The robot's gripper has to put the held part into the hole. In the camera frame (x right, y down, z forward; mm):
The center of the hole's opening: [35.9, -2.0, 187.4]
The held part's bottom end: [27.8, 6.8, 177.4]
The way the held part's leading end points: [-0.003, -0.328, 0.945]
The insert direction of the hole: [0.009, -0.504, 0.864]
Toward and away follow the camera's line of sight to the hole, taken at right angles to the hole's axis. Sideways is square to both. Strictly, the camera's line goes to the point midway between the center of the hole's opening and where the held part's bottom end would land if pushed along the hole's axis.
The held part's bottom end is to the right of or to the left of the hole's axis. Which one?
Left
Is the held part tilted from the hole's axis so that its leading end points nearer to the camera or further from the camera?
Further
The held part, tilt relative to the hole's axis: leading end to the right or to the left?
Left
